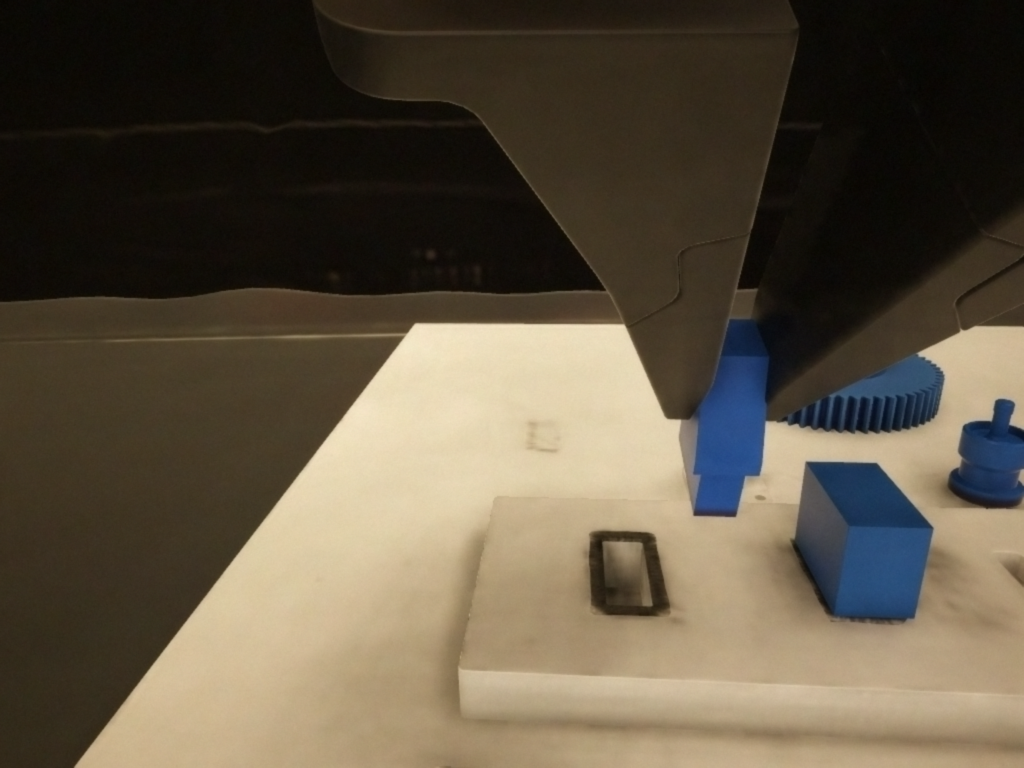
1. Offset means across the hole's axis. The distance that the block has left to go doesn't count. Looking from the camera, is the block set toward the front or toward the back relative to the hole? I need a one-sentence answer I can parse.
It is set toward the back.

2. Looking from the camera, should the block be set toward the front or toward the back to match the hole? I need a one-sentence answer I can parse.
It should be set toward the front.

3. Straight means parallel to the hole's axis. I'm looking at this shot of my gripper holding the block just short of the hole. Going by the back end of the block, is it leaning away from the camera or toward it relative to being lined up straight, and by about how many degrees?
Toward the camera, 15.7°

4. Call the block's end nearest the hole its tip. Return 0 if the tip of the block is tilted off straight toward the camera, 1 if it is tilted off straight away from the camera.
1

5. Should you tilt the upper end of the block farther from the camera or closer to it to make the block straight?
farther

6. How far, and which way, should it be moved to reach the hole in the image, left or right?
11.9 mm left

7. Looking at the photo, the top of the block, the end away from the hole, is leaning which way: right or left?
right

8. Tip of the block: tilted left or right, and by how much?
Left by 3.2°

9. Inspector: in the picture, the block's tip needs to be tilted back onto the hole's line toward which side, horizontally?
Right
